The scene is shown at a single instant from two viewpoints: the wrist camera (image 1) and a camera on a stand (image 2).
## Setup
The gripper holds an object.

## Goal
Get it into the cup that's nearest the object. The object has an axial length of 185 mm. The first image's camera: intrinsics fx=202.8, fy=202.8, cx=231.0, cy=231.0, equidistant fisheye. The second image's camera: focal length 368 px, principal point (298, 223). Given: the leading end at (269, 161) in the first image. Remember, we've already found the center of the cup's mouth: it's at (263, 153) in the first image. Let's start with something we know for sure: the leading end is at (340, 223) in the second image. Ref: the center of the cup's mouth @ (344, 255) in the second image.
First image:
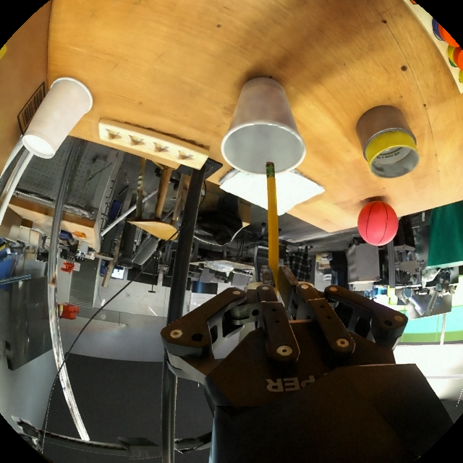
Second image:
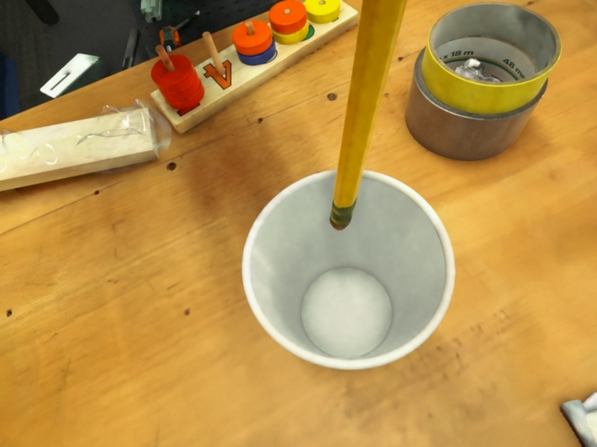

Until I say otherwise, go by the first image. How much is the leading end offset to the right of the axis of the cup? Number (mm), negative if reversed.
6.8

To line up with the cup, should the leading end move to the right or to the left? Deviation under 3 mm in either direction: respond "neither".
left

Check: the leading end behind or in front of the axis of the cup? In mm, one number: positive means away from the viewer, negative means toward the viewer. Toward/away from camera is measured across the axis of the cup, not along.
-4.3

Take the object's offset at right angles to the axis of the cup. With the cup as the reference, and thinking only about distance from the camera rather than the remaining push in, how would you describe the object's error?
Closer to the camera than the target

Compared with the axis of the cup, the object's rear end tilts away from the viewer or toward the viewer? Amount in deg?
6 degrees away

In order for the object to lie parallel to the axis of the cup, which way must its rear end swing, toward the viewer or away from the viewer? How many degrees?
6 degrees toward

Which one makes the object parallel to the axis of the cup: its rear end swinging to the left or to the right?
left

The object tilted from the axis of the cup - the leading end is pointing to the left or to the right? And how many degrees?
4 degrees left

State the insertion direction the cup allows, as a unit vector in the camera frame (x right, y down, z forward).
[0.10, -0.96, 0.28]

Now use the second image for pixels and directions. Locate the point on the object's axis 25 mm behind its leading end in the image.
(347, 189)

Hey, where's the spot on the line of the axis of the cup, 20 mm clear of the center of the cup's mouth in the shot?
(343, 236)

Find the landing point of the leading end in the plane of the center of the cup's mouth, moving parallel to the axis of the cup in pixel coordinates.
(340, 238)

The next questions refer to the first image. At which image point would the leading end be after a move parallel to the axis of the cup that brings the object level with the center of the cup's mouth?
(269, 150)
